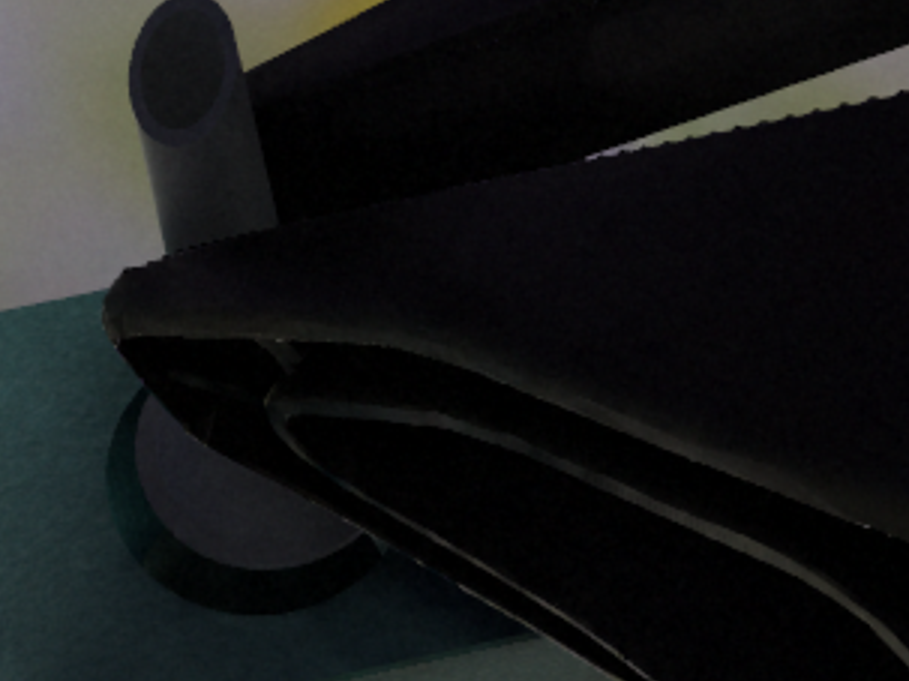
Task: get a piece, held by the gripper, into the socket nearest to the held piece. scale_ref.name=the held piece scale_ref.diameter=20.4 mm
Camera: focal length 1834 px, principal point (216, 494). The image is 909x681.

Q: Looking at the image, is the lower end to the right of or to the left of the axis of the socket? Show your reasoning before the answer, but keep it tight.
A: Lower end at (270, 444), socket at (257, 471)
Gap along the axis ≈ 1.7 mm
Pushed straight in, it lands at (270, 454)
Its miss has a component of 13.6 px to the right
Scale that way ≈ 13.08 px/mm
Offset = 13.6 / 13.08 = 1.0 mm
Answer: Right

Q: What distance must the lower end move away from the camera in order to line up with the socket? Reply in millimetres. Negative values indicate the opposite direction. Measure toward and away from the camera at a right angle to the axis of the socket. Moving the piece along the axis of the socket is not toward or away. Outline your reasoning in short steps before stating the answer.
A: Lower end at (270, 444), socket at (257, 471)
Gap along the axis ≈ 1.7 mm
Pushed straight in, it lands at (270, 454)
Its miss has a component of 16.8 px further from the camera
Scale that way ≈ 11.93 px/mm
Offset = 16.8 / 11.93 = 1.4 mm
Answer: -1.4

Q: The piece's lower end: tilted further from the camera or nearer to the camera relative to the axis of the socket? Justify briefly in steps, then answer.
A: If it were straight, the piece would be seen about 25° from end-on
It's seen about 27° from end-on
Its top leans 27 - 25 = 2° further from the camera, so its lower end points nearer to the camera
Answer: Nearer

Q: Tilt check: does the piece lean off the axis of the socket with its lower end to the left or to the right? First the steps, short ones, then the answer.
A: Lower end at (270, 444)
30 mm back along its center line: (219, 229)
If it were straight, that would be at (264, 238)
The difference has a component of 44.6 px to the left
At about 16.42 px/mm, that's 44.6 / 16.42 = 2.7 mm
Its top leans asin(2.7 / 30) = 5° that way, so its lower end points to the right
Answer: Right

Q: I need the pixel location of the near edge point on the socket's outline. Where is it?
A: (262, 615)

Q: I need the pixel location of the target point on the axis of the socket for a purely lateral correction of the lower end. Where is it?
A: (257, 462)
